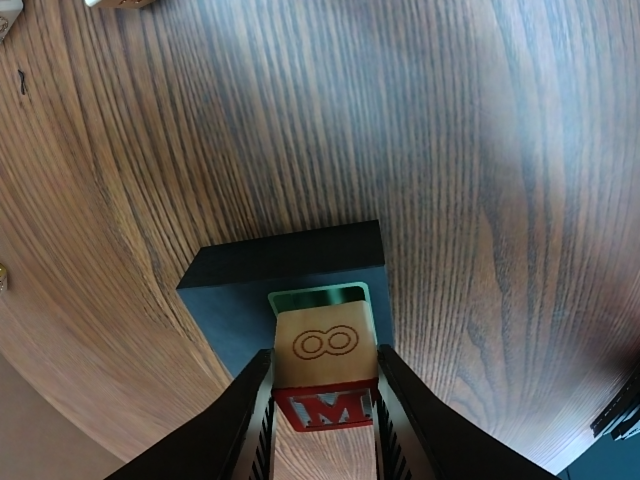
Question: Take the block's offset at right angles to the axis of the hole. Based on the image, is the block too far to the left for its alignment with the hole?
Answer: No

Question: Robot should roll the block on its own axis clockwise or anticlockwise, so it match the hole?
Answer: anticlockwise

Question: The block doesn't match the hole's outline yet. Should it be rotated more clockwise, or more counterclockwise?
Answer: It should be rotated more counterclockwise.

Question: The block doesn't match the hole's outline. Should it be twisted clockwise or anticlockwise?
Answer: anticlockwise

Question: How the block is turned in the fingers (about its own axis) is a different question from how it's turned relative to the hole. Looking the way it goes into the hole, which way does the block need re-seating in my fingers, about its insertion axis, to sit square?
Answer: Clockwise

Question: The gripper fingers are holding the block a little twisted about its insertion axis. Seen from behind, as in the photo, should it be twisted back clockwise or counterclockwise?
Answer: Clockwise

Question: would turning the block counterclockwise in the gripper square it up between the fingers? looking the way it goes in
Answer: no

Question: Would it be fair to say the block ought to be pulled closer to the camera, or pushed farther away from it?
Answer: pushed

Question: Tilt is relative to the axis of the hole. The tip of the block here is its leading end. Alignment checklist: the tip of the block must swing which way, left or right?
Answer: right

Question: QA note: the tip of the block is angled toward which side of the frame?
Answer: Left
